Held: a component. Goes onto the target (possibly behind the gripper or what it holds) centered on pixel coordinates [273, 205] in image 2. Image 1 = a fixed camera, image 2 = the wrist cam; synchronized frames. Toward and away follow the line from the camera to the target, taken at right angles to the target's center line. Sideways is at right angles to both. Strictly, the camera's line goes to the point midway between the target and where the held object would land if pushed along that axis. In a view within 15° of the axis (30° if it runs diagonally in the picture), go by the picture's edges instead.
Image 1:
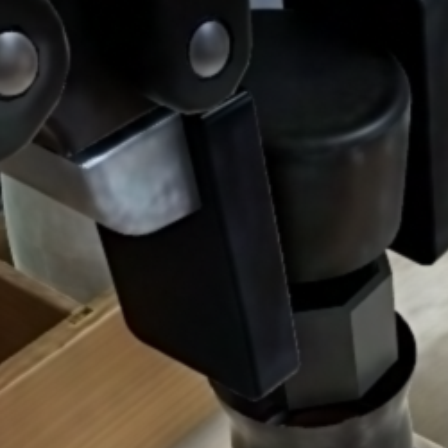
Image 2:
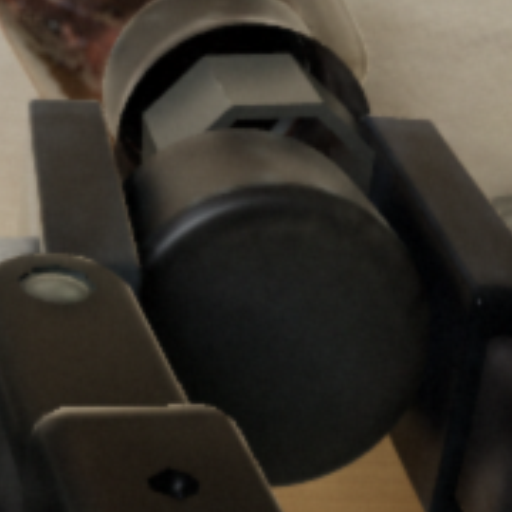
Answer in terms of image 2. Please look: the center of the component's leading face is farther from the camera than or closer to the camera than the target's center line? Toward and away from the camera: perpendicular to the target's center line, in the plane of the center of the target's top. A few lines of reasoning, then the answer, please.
Image 2: leading end at (233, 264), target at (273, 205)
Image 1: leading end at (288, 207), target at (299, 262)
Let g be the gap along the axis, d the offset away from image 2's camera, and s the offset to the right in image 2
s ≈ -5.8 mm
In image 2 it looks 3.1 mm out along the axis: 0.46 g + 0.89 d + 0.03 s = 3.1
In image 1 it looks 6.5 mm out along the axis: 0.78 g + 0.17 d - 0.6 s = 6.5
Solving: g = 3.5 mm, d = 1.9 mm
Final answer: farther

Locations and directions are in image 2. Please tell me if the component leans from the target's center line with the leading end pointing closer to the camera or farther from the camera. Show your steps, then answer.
Leading end at (233, 264)
10 mm back along its center line: (253, 306)
If it were straight, that would be at (256, 315)
The difference has a component of 8.6 px closer to the camera
At about 10.08 px/mm, that's 8.6 / 10.08 = 0.9 mm
Its rear end leans asin(0.9 / 10) = 5° that way, so its leading end points farther from the camera
Final answer: farther
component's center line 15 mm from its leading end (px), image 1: (283, 98)
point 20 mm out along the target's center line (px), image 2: (327, 304)
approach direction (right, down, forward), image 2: [-0.01, -0.33, 0.94]
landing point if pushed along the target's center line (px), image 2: (225, 249)
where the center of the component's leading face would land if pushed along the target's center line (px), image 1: (292, 230)

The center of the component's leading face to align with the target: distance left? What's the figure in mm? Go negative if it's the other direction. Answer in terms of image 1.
-0.3
